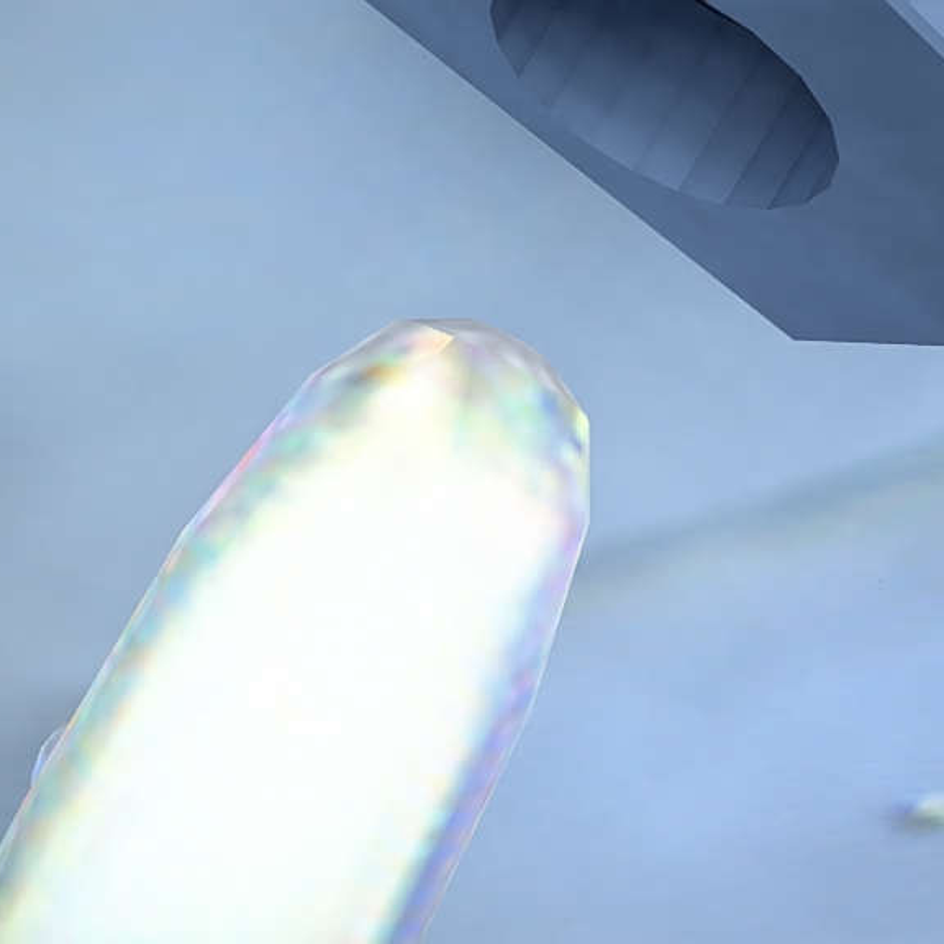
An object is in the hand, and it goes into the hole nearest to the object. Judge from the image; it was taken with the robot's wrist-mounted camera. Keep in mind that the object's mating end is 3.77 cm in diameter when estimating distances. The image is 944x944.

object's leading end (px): [506, 342]
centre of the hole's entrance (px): [655, 97]
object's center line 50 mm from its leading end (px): [299, 737]
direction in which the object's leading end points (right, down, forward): [0.46, -0.89, 0.02]
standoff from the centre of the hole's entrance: 27 mm
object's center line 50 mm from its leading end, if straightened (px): [276, 727]
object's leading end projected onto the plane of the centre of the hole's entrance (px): [627, 139]

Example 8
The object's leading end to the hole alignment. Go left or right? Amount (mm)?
0 mm

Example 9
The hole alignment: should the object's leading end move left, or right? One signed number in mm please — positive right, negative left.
0

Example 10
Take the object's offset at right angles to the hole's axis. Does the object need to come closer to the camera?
Yes.

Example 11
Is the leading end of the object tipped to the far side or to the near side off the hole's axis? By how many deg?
near side, 1°

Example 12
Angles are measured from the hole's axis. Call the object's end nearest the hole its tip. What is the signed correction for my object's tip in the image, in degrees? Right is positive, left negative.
3°

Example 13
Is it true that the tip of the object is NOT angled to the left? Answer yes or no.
no
